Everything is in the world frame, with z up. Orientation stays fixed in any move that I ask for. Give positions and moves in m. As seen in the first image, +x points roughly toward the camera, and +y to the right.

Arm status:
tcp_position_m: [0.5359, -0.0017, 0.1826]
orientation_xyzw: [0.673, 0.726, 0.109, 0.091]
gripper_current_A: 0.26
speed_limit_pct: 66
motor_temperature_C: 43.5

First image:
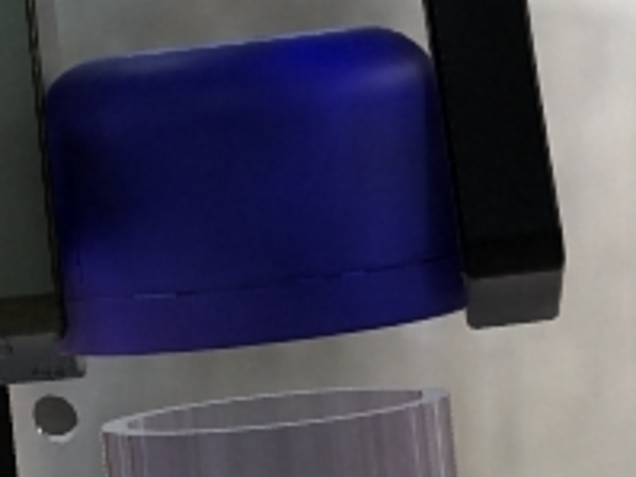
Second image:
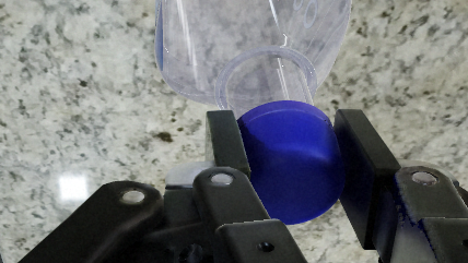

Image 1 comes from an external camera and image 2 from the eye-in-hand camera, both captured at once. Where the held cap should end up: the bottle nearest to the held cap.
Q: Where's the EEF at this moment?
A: [0.5359, -0.0017, 0.1826]

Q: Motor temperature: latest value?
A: 43.5 C
